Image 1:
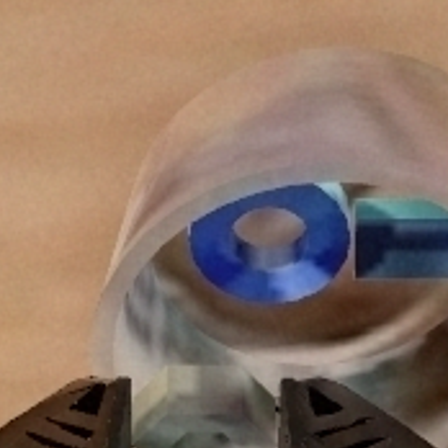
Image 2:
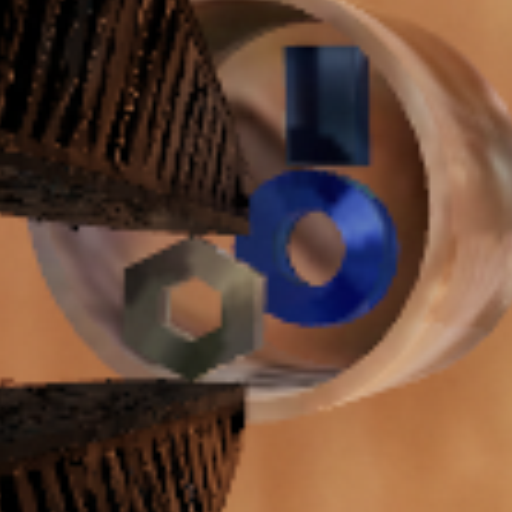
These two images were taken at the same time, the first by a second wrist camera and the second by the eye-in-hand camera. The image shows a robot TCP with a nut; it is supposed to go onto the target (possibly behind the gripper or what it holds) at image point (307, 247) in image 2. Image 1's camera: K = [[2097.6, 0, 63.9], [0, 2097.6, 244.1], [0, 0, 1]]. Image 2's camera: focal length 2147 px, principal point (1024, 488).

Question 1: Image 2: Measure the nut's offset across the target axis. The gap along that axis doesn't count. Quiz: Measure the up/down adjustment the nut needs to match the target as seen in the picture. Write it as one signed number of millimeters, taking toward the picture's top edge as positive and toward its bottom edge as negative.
+6.1 mm
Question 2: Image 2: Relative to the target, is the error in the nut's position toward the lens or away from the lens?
Toward the lens
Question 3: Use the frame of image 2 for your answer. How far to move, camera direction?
0.7 mm away from the camera.
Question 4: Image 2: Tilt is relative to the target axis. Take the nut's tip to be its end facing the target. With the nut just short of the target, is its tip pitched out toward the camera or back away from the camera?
Back away from the camera
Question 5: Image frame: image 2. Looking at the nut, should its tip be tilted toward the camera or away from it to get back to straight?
toward
